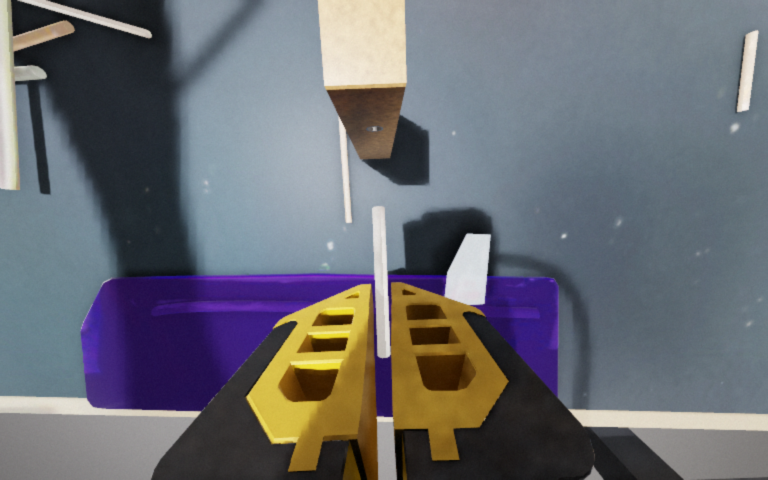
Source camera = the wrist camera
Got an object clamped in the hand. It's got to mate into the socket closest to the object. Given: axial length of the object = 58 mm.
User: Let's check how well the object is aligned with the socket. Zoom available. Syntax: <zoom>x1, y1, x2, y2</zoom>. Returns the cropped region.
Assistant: <zoom>270, 60, 510, 300</zoom>
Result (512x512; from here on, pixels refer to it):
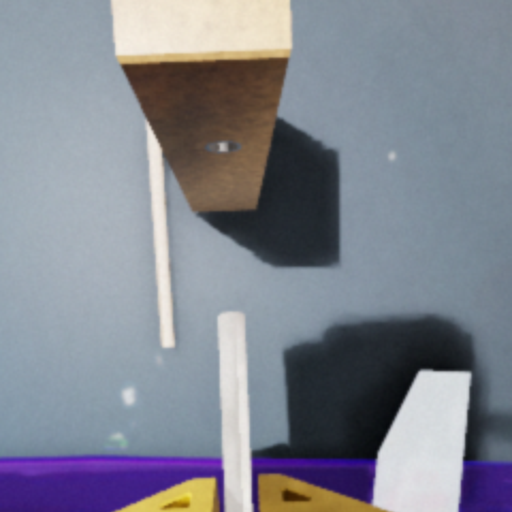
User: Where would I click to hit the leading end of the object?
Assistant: (231, 314)
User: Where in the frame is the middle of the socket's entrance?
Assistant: (223, 147)
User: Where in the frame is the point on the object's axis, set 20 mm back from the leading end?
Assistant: (235, 421)
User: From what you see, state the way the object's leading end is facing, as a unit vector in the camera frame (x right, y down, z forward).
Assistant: [-0.04, -1.00, 0.07]
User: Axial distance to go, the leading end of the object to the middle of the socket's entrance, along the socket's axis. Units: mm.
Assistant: 31 mm
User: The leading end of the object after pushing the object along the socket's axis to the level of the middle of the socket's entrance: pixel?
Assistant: (223, 138)
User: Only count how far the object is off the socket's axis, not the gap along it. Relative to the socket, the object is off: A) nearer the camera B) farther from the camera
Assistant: A
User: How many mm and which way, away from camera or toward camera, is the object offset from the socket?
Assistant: 5 mm toward the camera.
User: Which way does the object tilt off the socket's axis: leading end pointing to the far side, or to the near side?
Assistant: Far side
